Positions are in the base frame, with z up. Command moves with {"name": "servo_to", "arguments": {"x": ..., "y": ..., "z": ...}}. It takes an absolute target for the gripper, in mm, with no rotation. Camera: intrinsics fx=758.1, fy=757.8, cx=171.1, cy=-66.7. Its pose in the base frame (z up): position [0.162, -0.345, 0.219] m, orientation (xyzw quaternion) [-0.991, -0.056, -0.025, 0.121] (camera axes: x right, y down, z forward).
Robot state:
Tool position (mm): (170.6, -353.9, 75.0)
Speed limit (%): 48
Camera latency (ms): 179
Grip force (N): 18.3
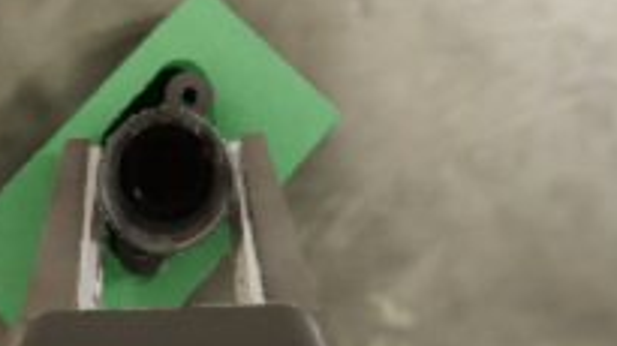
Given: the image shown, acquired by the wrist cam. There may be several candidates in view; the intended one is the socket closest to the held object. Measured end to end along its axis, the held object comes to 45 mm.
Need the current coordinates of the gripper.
(170.6, -353.9, 75.0)
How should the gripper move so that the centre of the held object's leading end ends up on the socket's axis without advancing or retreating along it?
{"name": "servo_to", "arguments": {"x": 169.0, "y": -354.0, "z": 75.0}}
